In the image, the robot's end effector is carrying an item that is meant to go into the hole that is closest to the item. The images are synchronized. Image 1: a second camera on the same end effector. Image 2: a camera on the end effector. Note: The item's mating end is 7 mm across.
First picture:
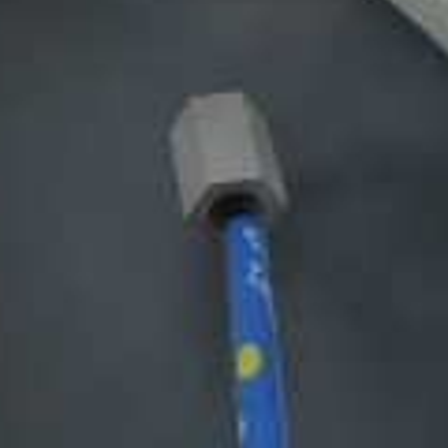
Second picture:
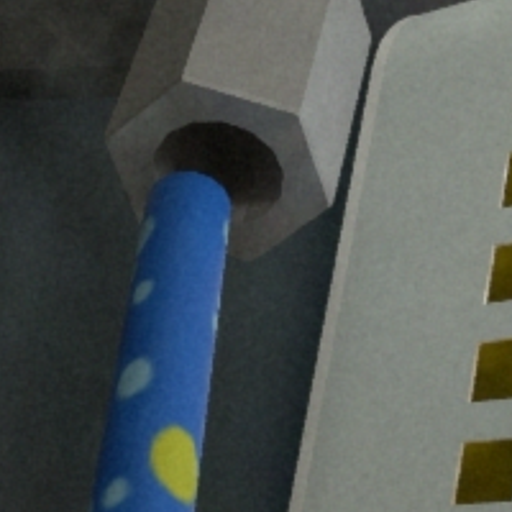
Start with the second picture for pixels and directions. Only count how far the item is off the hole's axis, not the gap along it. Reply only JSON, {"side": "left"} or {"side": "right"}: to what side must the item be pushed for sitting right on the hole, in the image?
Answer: {"side": "right"}
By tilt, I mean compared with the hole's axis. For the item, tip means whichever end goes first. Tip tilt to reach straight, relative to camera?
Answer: 8° toward the camera.
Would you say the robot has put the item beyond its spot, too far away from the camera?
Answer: Yes
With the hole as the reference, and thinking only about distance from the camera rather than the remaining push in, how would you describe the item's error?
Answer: Further from the camera than the target
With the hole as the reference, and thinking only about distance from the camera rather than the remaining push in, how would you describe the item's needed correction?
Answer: Closer to the camera
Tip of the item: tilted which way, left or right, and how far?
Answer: 5° to the left
